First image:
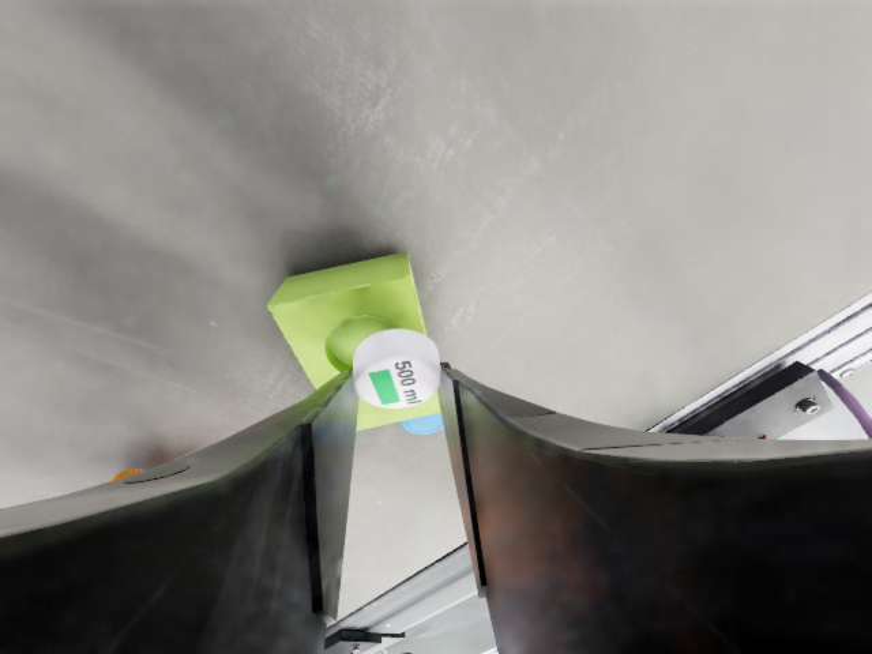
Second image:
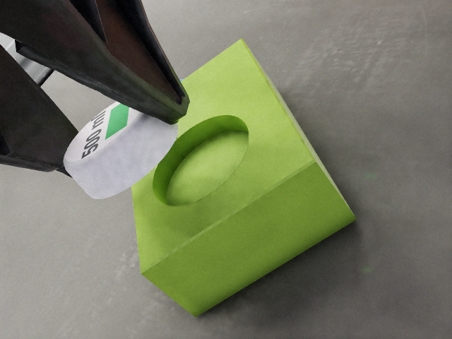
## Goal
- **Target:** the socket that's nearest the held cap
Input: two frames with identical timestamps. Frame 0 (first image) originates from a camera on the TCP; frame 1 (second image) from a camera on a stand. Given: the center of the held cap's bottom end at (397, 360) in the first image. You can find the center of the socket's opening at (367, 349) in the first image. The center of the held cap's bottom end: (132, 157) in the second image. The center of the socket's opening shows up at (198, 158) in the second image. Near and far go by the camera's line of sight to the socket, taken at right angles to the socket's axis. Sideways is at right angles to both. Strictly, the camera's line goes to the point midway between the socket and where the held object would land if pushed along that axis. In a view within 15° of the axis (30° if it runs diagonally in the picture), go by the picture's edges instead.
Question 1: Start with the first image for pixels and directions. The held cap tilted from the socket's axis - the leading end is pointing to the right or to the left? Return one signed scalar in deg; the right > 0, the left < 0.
-1.2

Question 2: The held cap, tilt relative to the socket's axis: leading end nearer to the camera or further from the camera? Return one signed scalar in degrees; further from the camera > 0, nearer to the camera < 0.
-8.2

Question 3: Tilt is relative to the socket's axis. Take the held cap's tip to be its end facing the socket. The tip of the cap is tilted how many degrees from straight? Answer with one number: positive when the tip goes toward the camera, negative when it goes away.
+8.2°

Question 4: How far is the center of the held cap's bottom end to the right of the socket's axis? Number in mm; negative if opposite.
12.1

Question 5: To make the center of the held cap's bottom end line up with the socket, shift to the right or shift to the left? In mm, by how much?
left, 12.1 mm

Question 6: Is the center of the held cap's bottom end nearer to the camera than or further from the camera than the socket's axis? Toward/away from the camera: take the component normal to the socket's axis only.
nearer
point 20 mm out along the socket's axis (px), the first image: (364, 382)
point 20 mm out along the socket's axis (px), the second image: (159, 114)
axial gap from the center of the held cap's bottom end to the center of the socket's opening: 15.5 mm
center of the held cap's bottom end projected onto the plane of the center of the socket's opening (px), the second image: (164, 189)
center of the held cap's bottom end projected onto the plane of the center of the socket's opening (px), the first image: (396, 337)
